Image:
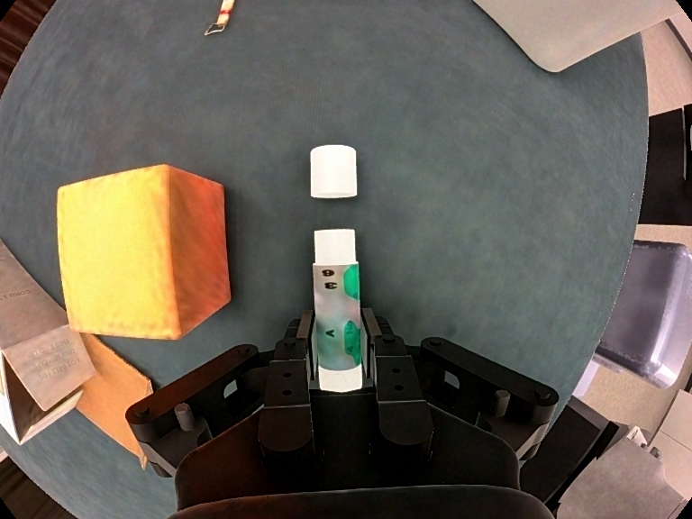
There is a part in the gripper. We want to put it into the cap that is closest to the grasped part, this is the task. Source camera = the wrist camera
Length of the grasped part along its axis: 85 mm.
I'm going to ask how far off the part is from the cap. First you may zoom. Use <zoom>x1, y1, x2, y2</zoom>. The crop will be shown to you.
<zoom>230, 160, 440, 370</zoom>
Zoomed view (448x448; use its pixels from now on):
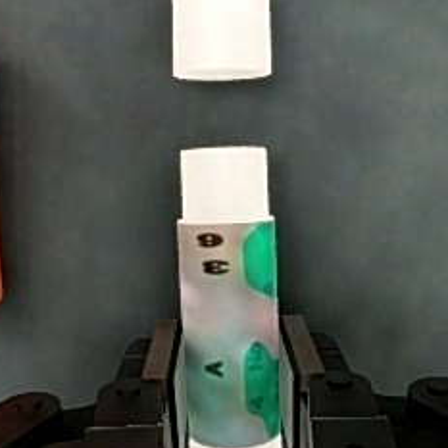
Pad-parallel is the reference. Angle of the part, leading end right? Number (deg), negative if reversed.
0
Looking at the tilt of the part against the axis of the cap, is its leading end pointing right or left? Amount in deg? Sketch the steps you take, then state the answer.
Leading end at (223, 150)
50 mm back along its center line: (231, 355)
If it were straight, that would be at (228, 352)
The difference has a component of 2.4 px right
At about 4.05 px/mm, that's 2.4 / 4.05 = 0.6 mm
Its tail end leans asin(0.6 / 50) = 1° that way, so its leading end points left
Answer: Left, 1°
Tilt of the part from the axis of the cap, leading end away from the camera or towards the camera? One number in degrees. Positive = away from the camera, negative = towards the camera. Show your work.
If it were straight, the part would be seen about 90° from end-on
It's seen about 87° from end-on
Its tail end leans 90 - 87 = 3° towards the camera, so its leading end points away from the camera
Answer: 3
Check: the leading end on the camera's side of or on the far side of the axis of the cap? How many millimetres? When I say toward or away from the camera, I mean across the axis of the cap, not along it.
Hard to tell from this view: somewhere between 9.0 mm to the camera's side and 8.0 mm to the far side. A closer look or another angle would help.
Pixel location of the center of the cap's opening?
(222, 74)
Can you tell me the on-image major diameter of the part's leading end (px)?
85 px
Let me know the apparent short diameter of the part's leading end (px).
5 px
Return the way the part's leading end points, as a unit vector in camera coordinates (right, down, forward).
[-0.04, -1.00, -0.04]
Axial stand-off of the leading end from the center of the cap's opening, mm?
18.3 mm
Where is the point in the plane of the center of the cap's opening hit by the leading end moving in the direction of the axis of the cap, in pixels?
(221, 73)
